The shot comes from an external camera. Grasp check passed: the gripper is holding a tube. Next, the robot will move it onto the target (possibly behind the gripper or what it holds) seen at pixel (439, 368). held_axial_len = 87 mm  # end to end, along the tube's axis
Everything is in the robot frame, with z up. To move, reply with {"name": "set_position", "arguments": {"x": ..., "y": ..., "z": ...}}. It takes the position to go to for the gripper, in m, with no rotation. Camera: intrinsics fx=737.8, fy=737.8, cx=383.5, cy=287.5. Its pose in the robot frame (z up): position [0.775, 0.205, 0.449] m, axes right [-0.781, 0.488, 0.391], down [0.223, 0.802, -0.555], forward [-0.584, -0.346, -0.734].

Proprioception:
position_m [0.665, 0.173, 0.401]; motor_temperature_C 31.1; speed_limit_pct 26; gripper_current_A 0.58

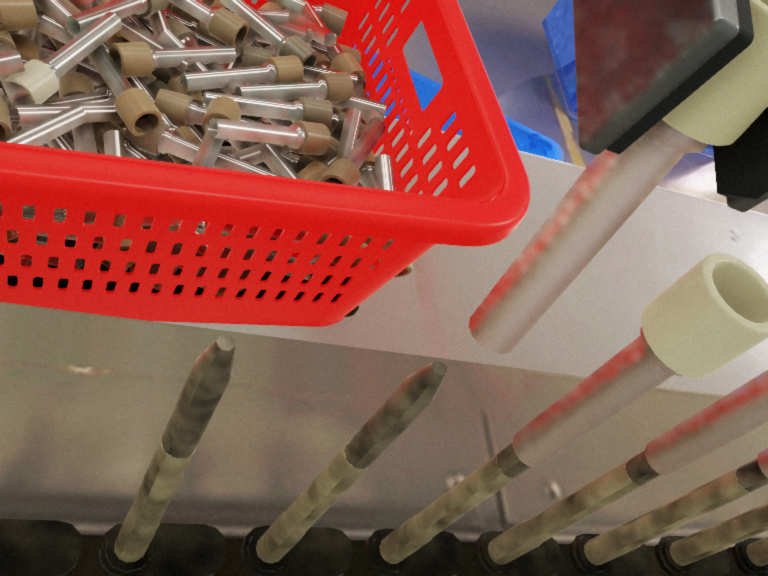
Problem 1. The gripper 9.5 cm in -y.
{"name": "set_position", "arguments": {"x": 0.665, "y": 0.078, "z": 0.401}}
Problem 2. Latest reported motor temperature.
31.1 C
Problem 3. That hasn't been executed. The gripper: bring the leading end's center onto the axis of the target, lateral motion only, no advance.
{"name": "set_position", "arguments": {"x": 0.672, "y": 0.172, "z": 0.401}}
